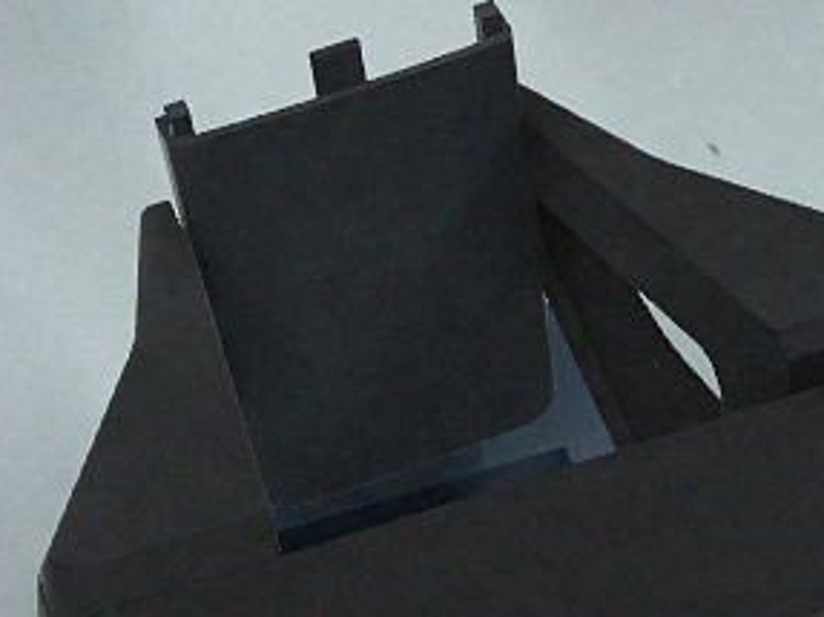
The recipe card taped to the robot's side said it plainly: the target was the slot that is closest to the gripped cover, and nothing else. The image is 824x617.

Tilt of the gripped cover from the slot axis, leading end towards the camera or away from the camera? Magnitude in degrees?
Towards, 9.7°
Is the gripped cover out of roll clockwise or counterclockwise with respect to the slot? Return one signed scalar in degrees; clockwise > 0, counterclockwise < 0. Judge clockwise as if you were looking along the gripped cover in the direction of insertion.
-0.5
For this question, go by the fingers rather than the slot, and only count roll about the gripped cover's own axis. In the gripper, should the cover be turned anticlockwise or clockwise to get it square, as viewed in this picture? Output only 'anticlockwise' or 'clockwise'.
clockwise
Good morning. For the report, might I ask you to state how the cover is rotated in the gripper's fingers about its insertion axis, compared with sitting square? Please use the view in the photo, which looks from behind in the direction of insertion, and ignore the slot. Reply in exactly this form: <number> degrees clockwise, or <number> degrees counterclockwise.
2.4 degrees counterclockwise
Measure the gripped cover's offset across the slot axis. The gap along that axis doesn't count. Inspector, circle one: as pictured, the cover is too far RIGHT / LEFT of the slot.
Left
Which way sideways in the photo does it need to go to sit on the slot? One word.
right
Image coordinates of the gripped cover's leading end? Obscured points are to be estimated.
(408, 455)
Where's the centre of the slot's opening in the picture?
(430, 512)
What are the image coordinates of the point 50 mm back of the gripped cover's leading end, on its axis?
(347, 134)
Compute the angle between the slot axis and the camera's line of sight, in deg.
31.3°
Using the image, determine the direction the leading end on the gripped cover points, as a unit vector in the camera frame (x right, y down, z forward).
[0.14, 0.73, 0.67]
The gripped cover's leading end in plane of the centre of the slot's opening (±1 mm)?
No
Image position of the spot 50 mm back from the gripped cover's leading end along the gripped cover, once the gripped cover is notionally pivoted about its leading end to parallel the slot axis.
(418, 191)
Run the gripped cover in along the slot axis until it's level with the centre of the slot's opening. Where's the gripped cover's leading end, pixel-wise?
(406, 506)
